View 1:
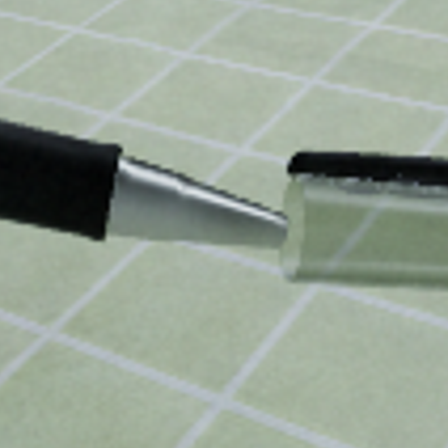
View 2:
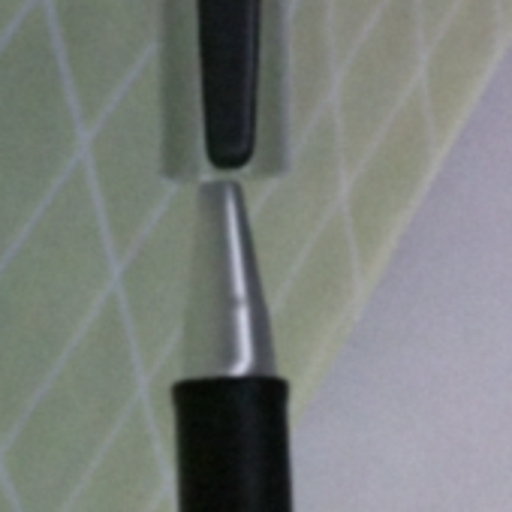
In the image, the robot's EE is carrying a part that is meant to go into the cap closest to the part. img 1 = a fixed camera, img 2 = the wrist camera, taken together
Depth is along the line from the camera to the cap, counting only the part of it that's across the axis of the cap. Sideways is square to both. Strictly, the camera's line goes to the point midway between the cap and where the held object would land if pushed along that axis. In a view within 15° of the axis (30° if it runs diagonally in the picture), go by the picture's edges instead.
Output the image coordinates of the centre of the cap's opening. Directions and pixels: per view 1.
(291, 229)
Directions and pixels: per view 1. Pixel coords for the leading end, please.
(285, 232)
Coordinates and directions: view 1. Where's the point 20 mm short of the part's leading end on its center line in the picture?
(58, 182)
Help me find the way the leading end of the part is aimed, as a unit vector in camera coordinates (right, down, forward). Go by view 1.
[0.95, 0.18, 0.24]
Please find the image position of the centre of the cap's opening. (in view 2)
(223, 177)
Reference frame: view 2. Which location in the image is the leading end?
(219, 184)
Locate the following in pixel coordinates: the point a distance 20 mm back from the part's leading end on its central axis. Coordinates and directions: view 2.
(231, 442)
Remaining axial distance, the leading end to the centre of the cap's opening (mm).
0.5 mm
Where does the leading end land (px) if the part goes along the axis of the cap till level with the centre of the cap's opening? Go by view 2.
(219, 178)
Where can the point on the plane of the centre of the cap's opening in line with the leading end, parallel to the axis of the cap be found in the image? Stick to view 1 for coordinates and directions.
(290, 233)
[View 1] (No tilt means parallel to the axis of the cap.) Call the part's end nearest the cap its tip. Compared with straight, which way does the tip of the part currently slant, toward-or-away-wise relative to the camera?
Toward the camera
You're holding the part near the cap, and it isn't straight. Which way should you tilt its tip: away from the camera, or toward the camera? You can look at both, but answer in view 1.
away
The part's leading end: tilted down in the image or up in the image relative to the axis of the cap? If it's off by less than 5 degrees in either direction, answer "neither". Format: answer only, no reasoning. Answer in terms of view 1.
down
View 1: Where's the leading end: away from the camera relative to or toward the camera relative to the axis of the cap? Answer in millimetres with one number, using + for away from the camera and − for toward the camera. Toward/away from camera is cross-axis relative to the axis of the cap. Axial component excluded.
0.2
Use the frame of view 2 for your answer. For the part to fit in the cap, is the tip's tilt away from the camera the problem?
Yes
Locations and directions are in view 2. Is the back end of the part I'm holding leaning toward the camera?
Yes.
